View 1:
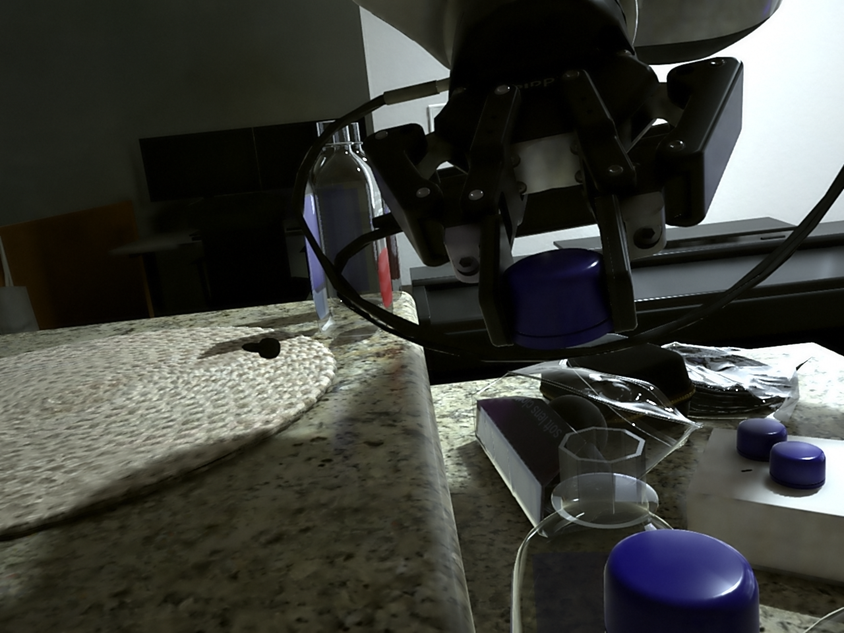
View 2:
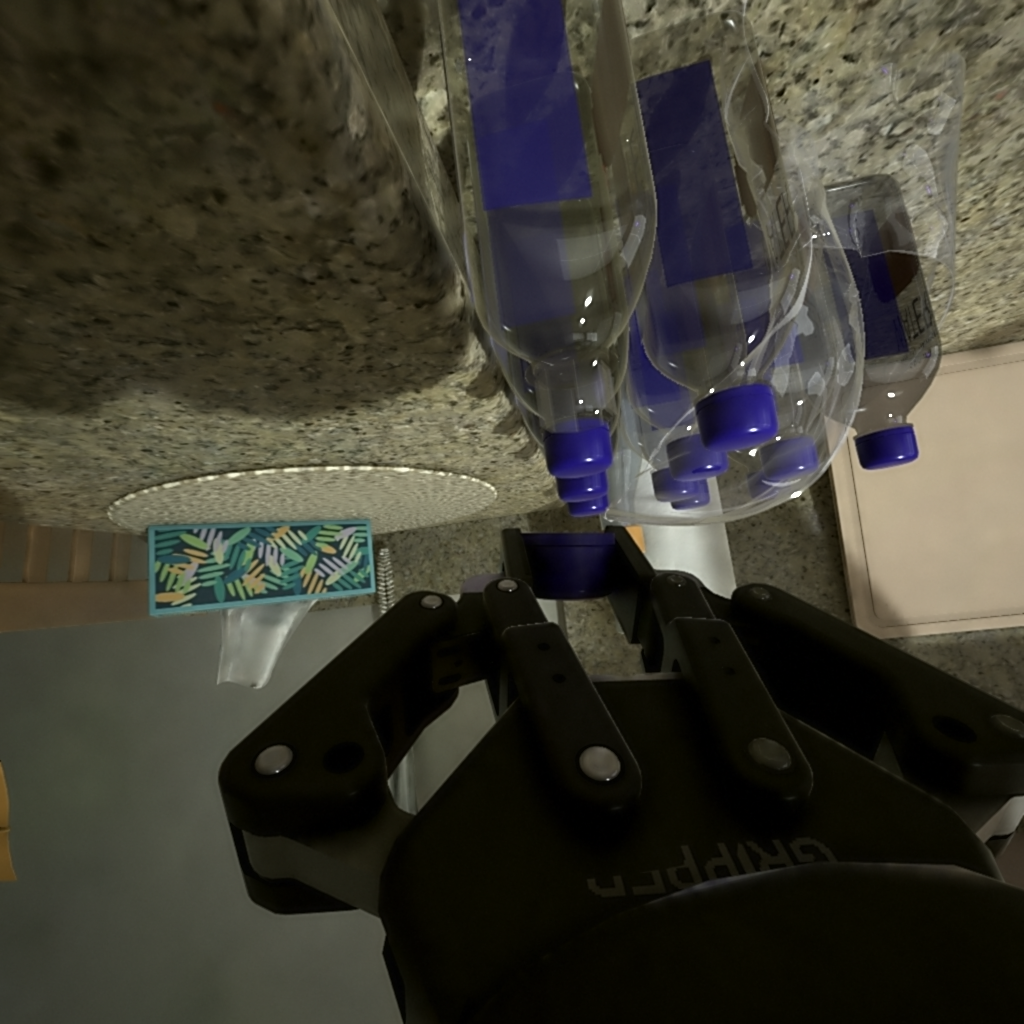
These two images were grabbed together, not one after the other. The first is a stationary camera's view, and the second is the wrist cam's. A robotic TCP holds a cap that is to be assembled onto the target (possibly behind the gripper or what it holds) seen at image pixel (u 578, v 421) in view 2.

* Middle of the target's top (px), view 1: [601, 443]
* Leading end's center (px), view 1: [563, 326]
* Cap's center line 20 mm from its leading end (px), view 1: [551, 261]
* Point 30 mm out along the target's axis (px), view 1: [597, 348]
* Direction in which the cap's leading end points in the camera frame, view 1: [0.23, 0.92, 0.33]
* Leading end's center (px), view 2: [566, 532]
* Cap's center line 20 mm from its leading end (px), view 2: [566, 595]
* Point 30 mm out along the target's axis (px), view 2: [591, 509]
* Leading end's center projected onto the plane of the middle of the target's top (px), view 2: [551, 423]
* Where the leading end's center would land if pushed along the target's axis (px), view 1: [569, 443]
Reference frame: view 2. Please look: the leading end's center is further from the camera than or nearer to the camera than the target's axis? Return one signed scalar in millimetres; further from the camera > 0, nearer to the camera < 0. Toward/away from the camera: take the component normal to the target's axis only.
-2.6
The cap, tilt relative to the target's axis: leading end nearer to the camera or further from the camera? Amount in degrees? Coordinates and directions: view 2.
Nearer, 5°
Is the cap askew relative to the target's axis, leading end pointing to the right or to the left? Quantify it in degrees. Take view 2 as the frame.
Right, 7°
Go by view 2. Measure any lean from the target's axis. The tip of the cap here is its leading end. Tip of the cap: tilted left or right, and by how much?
Right by 7°
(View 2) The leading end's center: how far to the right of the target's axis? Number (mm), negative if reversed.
-9.1
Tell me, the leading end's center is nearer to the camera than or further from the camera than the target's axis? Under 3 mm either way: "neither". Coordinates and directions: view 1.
neither
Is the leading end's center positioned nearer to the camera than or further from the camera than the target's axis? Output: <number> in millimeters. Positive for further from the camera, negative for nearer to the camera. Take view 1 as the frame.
0.6
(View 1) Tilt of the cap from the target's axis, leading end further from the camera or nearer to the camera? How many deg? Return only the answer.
Further, 7°
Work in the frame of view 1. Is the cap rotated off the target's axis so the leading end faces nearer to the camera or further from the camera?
Further
